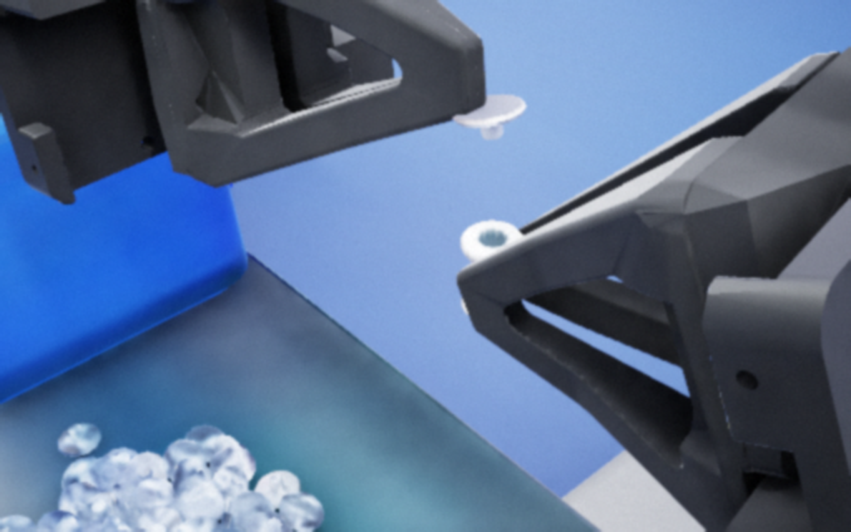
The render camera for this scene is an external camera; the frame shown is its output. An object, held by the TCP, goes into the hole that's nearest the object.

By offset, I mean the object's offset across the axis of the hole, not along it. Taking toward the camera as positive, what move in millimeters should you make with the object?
2.6 mm

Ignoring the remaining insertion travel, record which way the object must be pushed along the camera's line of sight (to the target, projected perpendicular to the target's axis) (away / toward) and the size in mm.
Toward, 2.6 mm

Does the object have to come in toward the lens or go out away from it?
in

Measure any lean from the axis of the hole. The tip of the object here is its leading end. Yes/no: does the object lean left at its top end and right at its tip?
yes

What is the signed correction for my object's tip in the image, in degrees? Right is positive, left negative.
-7.9°

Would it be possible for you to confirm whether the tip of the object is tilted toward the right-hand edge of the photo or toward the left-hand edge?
It is tilted toward the right-hand edge.

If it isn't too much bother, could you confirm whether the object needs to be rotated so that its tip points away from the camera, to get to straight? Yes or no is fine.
Yes

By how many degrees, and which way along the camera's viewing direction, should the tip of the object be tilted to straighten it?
8.9° away from the camera
